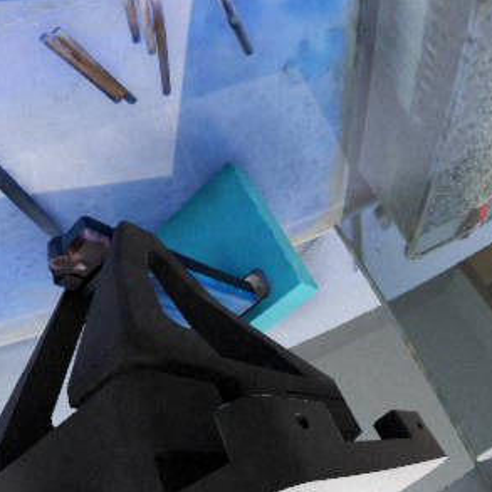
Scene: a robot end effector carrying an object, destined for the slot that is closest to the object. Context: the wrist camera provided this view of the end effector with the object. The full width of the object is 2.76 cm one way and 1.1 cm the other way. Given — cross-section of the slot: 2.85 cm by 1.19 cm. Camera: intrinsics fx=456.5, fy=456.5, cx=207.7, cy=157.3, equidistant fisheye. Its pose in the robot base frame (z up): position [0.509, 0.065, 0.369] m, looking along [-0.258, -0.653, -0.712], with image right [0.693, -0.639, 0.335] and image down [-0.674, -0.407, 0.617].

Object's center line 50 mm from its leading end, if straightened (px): (147, 283)
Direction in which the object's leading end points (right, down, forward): [0.67, 0.43, 0.61]
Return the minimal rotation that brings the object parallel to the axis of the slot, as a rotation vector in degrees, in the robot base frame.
[3, 0, -1]
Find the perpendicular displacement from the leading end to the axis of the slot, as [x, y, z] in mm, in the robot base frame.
[2.2, 0.0, -2.6]
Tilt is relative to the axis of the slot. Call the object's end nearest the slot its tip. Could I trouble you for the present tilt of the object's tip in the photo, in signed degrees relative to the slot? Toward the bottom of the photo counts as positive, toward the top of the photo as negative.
+2°
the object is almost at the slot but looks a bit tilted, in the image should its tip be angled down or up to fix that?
its tip should be angled up.
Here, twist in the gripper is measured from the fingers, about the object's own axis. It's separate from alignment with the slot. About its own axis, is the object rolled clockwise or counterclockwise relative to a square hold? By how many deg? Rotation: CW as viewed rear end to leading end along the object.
Clockwise, 3°
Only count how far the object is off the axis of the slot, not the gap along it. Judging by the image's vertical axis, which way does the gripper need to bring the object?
Up
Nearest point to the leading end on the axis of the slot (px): (235, 301)
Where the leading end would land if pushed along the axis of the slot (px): (235, 309)
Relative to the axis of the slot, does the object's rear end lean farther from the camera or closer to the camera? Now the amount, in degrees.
Farther, 3°
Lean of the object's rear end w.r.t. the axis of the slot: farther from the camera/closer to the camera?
Farther
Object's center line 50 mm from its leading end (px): (143, 278)
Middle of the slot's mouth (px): (236, 301)
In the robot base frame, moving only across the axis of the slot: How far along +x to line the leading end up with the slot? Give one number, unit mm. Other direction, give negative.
+2
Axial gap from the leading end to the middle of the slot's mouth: 1 mm
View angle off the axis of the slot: 38°
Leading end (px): (234, 309)
